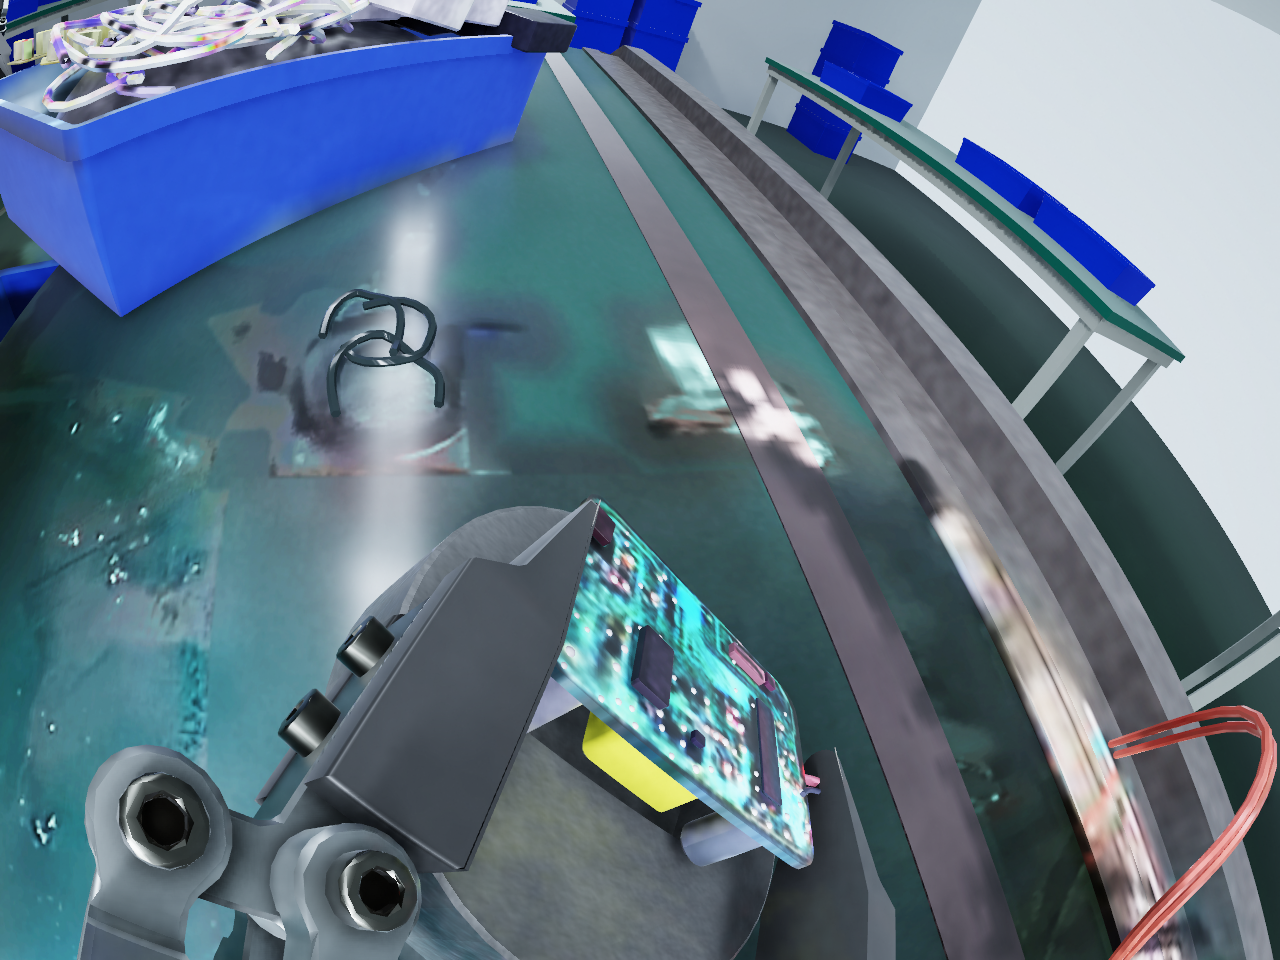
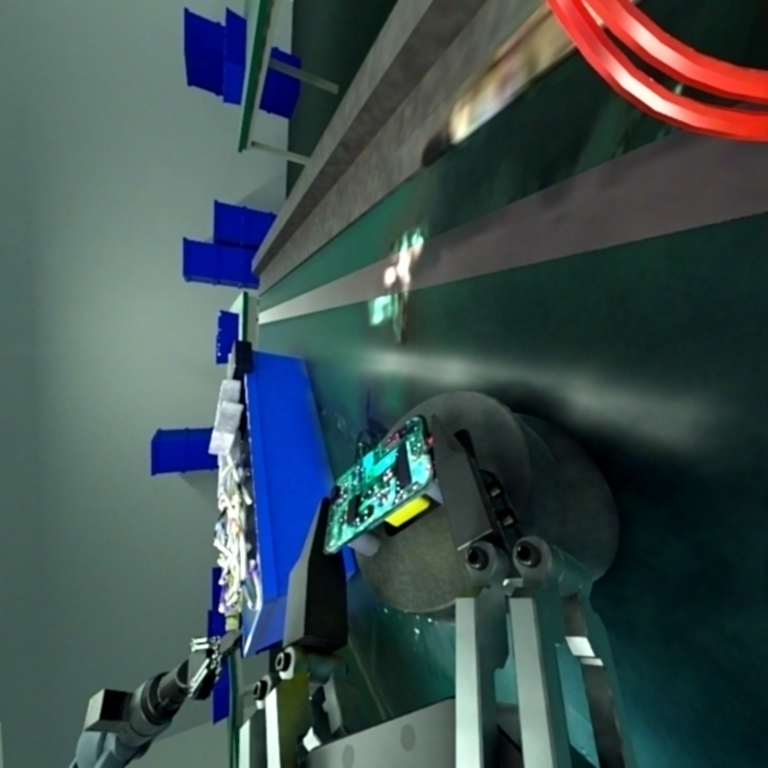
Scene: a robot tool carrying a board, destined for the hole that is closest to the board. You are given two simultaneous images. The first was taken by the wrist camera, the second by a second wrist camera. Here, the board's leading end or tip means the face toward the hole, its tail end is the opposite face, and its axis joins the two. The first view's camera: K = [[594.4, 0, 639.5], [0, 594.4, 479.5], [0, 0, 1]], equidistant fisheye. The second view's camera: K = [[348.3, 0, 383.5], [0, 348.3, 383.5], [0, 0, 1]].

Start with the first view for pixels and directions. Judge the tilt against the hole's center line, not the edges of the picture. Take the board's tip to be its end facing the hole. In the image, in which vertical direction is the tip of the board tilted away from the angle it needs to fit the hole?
Down

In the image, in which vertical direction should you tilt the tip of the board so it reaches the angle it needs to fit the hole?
Up

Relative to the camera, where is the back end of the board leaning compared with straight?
Away from the camera

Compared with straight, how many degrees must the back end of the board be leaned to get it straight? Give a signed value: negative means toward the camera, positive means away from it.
-5°

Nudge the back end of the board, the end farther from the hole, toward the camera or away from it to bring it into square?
Toward the camera

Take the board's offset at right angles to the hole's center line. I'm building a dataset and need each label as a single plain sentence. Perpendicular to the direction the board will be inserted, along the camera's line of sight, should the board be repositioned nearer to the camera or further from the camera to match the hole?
It should be repositioned further from the camera.

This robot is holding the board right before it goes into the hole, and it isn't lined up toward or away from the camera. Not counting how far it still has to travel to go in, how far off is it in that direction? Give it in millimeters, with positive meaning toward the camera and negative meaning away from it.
+12 mm
